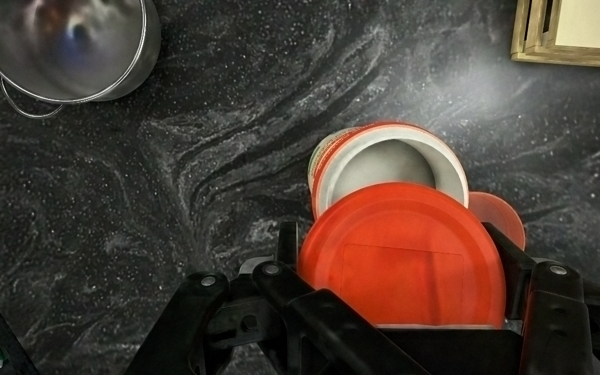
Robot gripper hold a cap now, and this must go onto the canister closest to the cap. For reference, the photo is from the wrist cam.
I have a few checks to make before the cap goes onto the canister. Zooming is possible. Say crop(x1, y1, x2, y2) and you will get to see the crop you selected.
crop(180, 5, 550, 375)
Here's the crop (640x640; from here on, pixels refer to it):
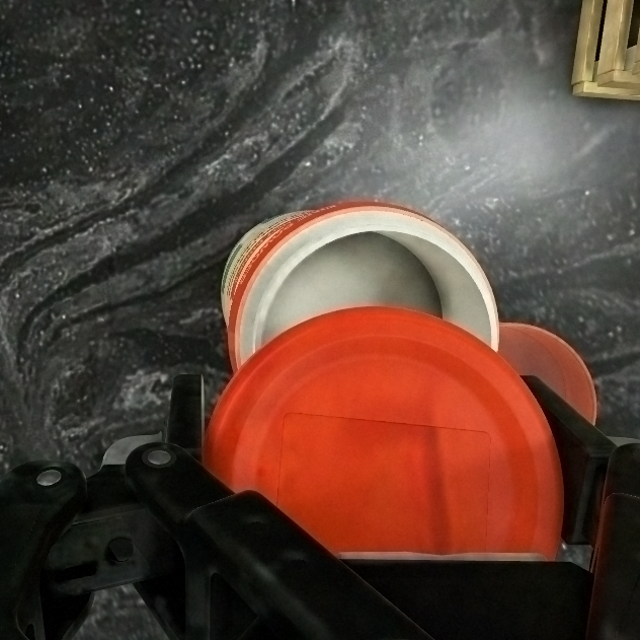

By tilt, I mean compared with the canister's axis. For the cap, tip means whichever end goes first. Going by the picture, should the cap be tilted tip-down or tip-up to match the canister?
tip-up

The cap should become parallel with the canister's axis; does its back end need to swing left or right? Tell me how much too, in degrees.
Right, 2°

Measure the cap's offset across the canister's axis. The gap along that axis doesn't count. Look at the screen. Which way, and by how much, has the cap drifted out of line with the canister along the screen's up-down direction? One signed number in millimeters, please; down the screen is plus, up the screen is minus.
+23.4 mm

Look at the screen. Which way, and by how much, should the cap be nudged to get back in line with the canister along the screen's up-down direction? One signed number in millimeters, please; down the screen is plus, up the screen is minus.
-23.4 mm

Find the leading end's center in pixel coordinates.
(368, 479)

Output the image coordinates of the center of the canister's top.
(376, 347)

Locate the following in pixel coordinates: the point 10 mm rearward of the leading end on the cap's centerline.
(378, 485)

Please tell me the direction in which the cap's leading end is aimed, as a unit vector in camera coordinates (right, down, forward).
[0.02, 0.12, 0.99]

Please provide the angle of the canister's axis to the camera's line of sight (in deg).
18°

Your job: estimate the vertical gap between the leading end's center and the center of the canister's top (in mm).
32.2 mm

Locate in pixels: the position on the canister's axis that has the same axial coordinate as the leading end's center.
(416, 374)

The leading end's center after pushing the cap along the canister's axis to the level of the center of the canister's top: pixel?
(337, 433)

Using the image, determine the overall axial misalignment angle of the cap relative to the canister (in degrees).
15°
